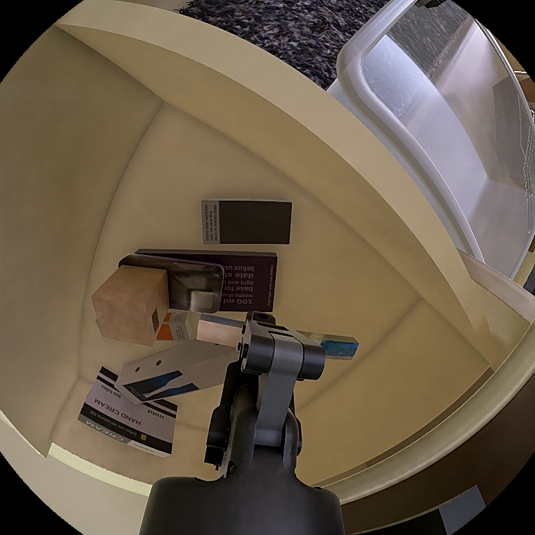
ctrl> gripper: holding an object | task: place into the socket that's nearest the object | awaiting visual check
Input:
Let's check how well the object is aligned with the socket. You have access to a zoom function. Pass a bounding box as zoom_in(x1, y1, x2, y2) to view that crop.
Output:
zoom_in(140, 250, 300, 410)
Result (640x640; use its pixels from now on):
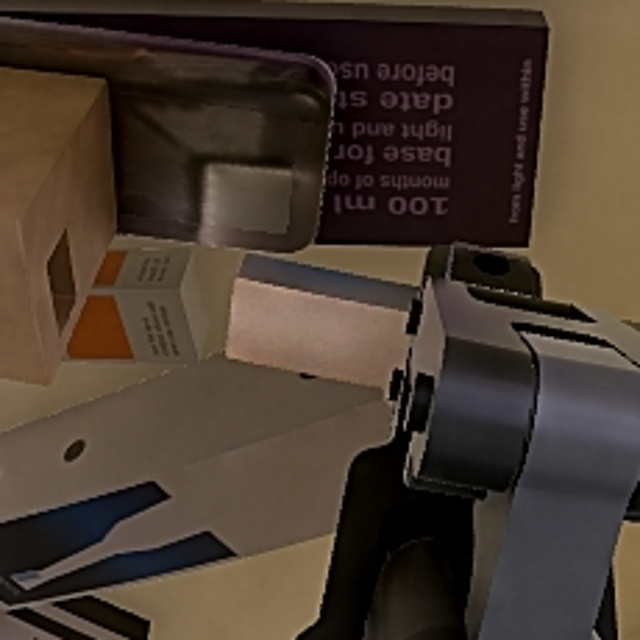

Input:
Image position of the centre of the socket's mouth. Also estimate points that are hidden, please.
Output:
[62, 283]

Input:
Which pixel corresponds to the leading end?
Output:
[234, 303]

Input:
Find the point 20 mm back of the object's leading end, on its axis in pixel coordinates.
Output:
[335, 325]

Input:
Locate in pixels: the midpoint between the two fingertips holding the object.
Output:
[465, 337]

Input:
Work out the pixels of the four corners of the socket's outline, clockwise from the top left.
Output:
[66, 225], [76, 298], [59, 339], [46, 264]

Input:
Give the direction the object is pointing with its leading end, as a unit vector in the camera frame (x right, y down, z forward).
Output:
[-0.97, -0.21, -0.14]

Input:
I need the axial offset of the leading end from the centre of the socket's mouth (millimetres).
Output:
36

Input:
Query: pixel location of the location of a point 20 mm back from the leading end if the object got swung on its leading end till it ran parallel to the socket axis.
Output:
[337, 313]

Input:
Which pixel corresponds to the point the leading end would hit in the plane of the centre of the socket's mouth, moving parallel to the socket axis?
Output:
[61, 282]

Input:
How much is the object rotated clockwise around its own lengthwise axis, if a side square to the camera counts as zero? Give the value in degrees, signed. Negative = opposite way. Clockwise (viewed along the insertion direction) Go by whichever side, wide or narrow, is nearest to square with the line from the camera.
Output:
-29

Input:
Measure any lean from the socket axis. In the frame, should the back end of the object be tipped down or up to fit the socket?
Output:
up

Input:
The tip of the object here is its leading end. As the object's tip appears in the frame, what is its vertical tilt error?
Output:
Tip tilted up

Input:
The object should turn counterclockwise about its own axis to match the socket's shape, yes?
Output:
yes

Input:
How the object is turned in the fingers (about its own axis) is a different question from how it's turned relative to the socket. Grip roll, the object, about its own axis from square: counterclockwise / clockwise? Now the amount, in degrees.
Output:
10° clockwise

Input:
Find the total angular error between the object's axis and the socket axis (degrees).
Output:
7
